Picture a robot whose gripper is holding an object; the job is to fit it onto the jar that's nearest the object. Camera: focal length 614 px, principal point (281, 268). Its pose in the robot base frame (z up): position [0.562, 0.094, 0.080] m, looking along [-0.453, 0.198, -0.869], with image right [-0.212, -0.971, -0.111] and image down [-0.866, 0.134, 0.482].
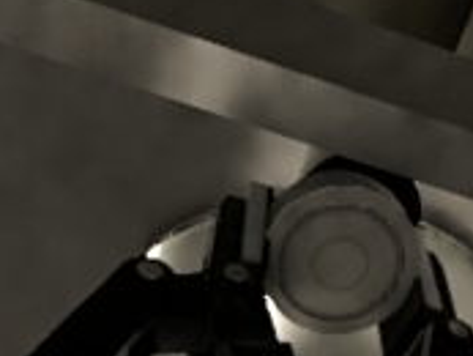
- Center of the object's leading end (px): (333, 244)
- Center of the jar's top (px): (356, 212)
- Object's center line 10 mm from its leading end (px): (338, 259)
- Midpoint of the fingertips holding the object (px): (323, 224)
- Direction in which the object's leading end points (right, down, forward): [-0.06, -0.43, 0.90]
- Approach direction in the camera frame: [0.11, -0.48, 0.87]
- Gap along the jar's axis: 32.7 mm
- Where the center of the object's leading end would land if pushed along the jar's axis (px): (337, 197)
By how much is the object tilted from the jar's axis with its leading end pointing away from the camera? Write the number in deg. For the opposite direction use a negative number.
4
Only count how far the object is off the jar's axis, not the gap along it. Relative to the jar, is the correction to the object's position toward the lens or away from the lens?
Away from the lens
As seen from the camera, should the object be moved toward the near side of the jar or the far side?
far
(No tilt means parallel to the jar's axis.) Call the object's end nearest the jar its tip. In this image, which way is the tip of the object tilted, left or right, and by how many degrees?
Left, 10 degrees
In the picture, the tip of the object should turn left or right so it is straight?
right
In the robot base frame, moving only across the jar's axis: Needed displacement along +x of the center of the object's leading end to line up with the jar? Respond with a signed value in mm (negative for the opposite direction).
-6.0
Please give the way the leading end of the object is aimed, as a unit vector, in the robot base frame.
[-0.03, 0.18, -0.98]
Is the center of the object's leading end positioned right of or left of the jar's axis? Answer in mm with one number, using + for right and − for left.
-6.3
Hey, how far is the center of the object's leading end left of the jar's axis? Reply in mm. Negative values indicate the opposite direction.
6.3
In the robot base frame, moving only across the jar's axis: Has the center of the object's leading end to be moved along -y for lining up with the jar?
Yes
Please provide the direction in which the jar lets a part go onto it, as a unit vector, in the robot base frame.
[0.00, 0.00, -1.00]
